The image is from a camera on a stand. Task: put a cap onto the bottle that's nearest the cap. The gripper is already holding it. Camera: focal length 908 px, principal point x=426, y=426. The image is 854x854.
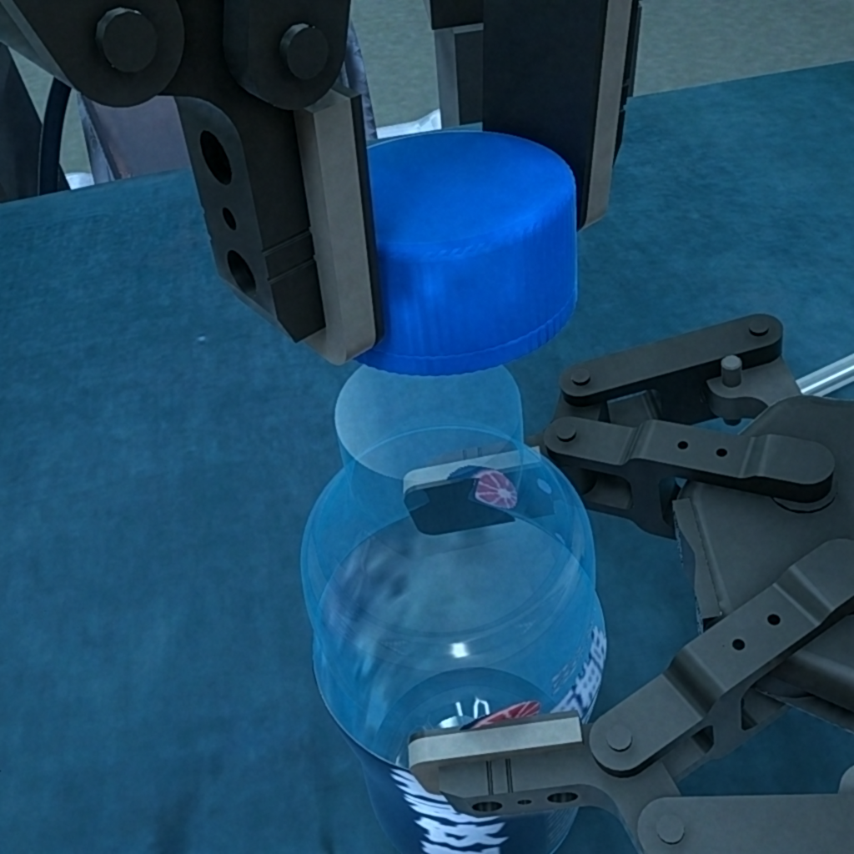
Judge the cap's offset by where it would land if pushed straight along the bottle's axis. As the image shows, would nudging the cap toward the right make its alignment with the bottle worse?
Yes
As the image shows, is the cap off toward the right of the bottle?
Yes
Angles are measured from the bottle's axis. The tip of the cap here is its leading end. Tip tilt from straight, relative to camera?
10° toward the camera.
